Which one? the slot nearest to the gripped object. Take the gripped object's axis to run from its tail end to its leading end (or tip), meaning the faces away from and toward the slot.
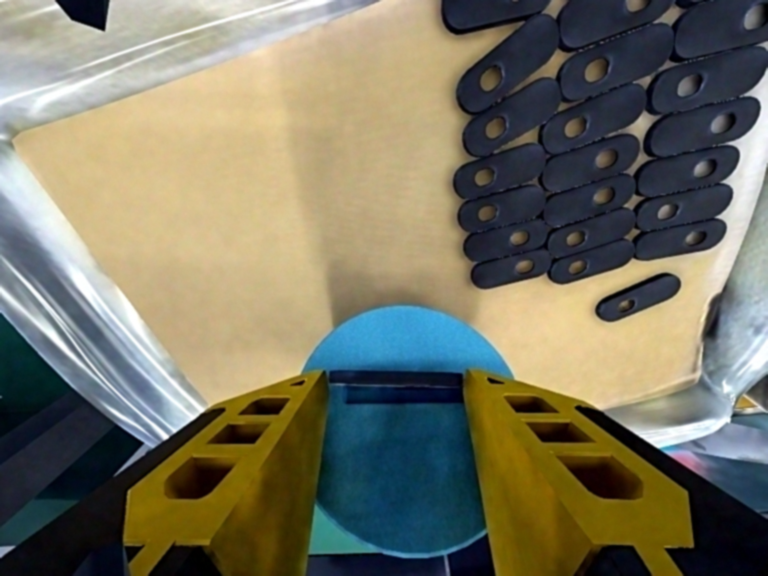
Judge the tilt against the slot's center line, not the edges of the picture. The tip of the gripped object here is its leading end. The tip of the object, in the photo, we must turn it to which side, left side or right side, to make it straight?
right
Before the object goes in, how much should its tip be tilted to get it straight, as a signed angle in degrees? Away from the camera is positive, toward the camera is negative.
-21°
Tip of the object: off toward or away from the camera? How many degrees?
Away, 21°
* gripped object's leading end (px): [395, 380]
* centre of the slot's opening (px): [405, 391]
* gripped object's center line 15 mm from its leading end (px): [395, 378]
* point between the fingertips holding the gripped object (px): [395, 377]
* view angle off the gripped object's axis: 3°
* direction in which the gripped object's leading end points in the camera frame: [0.03, 0.39, 0.92]
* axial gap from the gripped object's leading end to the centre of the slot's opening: 9.9 mm
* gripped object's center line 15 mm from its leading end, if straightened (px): [394, 363]
